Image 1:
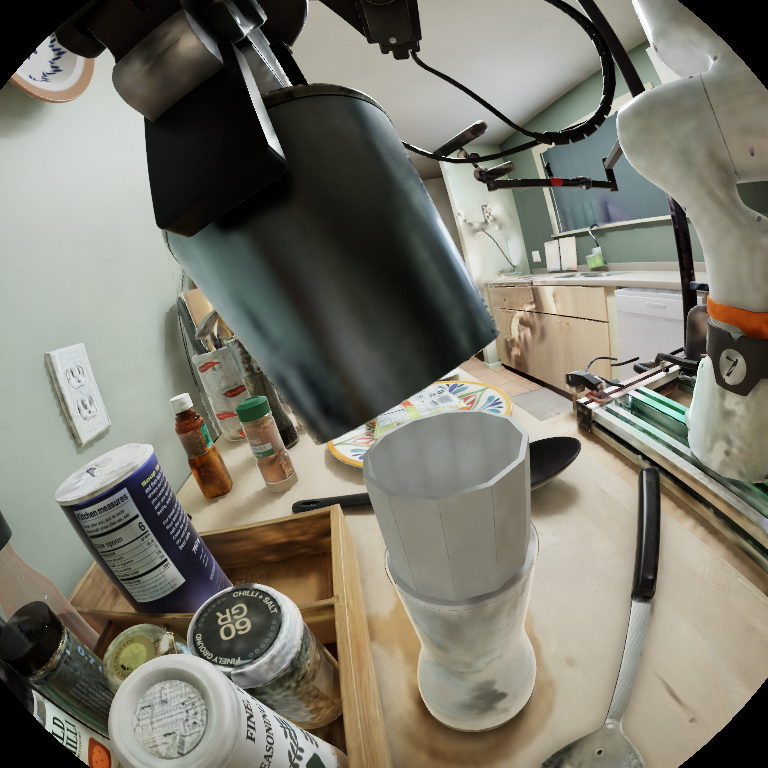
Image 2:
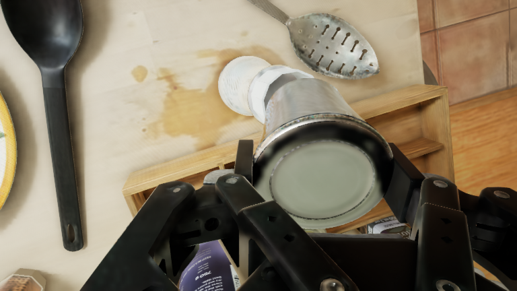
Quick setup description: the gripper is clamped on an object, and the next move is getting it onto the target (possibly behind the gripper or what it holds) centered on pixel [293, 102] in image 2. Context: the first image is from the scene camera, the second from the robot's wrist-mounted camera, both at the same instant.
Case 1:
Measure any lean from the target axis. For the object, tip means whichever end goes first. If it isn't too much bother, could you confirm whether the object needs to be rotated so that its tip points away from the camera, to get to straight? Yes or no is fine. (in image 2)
No
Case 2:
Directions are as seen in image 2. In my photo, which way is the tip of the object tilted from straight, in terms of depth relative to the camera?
Away from the camera
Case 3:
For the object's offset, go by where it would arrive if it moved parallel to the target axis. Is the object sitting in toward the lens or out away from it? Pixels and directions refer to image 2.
out
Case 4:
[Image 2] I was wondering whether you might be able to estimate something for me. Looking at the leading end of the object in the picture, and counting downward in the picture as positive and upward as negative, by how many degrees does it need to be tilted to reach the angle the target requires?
+23°
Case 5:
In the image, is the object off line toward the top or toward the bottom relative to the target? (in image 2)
Toward the bottom
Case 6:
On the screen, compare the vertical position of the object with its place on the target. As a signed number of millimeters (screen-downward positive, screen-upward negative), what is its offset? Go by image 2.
+4.2 mm
